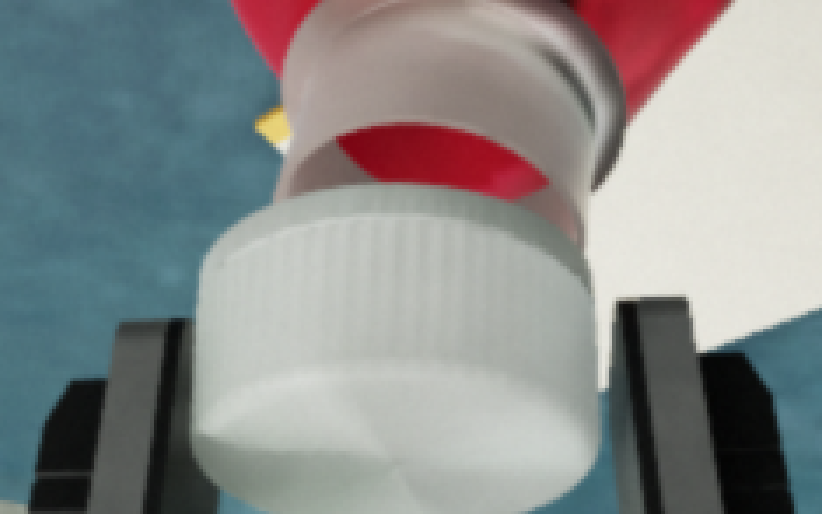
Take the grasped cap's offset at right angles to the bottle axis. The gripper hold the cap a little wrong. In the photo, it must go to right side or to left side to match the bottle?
Right side

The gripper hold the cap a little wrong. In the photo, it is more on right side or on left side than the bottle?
Left side

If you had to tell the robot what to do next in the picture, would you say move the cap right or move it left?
I'd say move it right.

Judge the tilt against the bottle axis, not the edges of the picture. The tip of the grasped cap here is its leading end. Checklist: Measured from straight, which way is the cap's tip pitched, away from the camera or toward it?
The tip is pitched 10° toward the camera.

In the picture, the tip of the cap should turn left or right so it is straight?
right

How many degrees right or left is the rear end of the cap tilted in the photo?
10° right.
